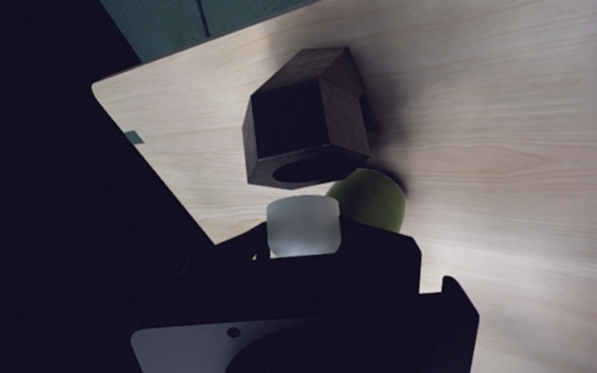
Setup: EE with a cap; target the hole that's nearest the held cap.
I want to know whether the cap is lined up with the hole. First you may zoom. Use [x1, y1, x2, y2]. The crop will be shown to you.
[190, 120, 360, 290]
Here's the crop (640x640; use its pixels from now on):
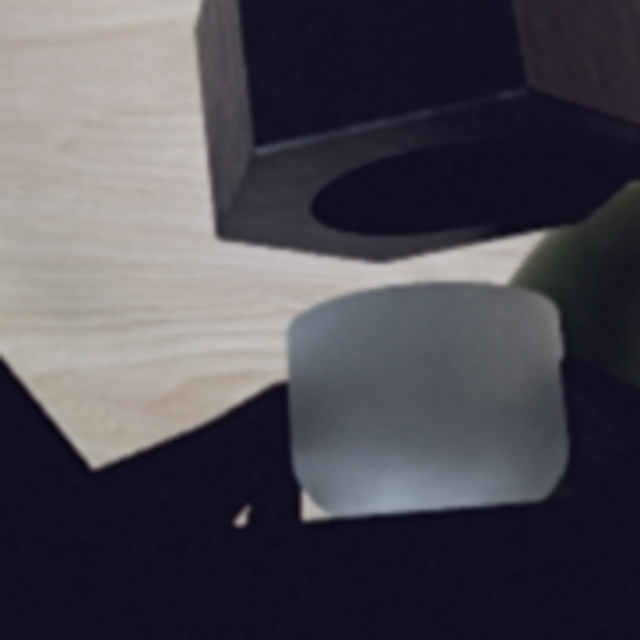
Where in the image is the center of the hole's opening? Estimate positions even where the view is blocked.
(441, 193)
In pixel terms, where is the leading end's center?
(422, 325)
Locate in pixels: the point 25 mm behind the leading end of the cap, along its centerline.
(431, 481)
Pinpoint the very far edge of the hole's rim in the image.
(445, 231)
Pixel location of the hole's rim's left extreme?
(311, 213)
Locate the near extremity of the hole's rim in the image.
(436, 147)
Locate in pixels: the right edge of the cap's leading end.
(557, 315)
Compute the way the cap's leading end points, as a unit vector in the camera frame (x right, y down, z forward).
[-0.06, -0.93, 0.36]
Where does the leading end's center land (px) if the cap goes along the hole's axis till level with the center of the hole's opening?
(401, 184)
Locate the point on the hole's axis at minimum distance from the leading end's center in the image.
(462, 330)
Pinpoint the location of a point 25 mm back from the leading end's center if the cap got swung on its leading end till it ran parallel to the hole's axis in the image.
(445, 482)
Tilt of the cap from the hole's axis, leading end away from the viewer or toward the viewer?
away
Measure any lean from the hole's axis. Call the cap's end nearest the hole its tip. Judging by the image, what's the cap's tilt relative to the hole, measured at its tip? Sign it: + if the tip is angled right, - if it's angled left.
5°
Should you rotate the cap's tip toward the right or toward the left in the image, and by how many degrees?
Toward the left, 5°
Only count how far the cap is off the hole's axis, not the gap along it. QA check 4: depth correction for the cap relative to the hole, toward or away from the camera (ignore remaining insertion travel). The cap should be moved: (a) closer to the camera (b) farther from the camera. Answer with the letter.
b
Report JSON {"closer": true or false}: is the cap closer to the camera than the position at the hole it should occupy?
{"closer": true}
